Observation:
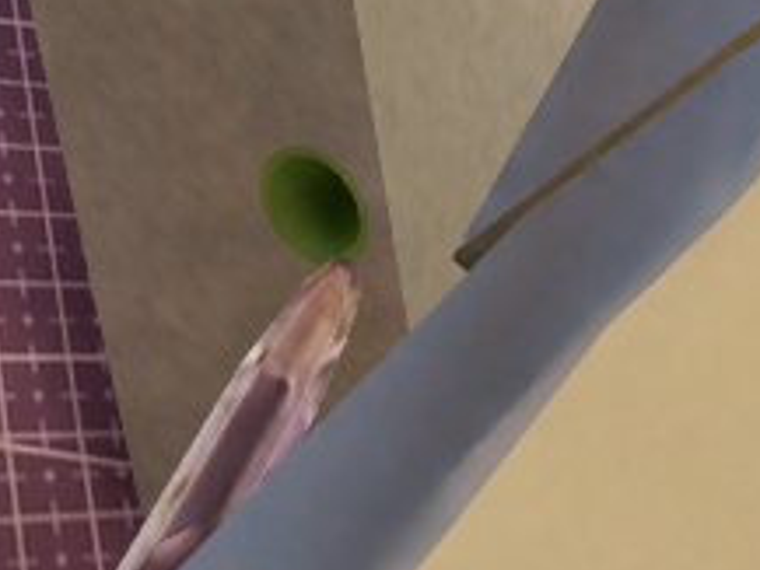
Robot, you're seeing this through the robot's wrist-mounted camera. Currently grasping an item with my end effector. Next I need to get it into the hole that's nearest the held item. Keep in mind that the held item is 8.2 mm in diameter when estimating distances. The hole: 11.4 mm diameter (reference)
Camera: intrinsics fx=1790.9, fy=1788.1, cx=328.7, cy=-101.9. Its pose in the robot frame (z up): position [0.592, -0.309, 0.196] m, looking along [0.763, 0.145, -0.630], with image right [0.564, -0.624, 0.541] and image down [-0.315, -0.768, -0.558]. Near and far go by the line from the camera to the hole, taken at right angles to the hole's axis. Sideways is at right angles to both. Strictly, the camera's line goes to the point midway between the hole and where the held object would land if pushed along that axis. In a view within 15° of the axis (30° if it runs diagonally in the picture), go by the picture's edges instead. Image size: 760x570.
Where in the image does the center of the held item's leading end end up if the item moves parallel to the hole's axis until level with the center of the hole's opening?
(366, 249)
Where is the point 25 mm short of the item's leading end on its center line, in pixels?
(245, 445)
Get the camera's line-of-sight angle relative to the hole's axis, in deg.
46 degrees
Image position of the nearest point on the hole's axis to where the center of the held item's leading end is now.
(295, 221)
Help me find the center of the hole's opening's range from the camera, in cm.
18.6 cm
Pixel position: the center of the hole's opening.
(313, 206)
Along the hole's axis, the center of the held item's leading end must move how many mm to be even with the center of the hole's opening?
3.2 mm
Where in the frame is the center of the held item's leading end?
(348, 264)
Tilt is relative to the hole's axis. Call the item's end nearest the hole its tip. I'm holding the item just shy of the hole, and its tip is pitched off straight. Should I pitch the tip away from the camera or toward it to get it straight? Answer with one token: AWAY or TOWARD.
TOWARD
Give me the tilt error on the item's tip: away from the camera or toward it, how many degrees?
Away from the camera, 2°
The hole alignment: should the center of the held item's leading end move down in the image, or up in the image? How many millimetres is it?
up, 6.7 mm
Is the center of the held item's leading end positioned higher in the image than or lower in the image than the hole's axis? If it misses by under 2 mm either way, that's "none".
lower
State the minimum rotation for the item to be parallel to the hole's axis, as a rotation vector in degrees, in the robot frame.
[0, -2, -15]
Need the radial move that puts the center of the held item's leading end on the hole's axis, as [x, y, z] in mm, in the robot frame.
[0.0, 6.7, -2.2]
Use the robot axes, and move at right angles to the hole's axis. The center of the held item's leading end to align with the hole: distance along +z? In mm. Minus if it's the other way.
-2.2
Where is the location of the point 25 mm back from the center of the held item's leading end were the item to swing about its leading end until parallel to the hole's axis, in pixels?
(192, 396)
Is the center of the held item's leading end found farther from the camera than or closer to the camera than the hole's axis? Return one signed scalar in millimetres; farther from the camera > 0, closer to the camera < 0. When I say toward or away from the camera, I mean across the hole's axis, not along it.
-2.2
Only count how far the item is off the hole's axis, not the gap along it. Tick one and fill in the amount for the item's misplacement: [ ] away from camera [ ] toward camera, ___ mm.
Toward camera, 2.2 mm
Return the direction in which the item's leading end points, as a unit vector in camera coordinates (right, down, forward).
[0.37, -0.48, 0.79]
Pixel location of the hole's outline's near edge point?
(344, 181)
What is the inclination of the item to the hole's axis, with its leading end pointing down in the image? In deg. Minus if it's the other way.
-15
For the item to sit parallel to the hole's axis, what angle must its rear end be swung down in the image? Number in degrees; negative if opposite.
-15
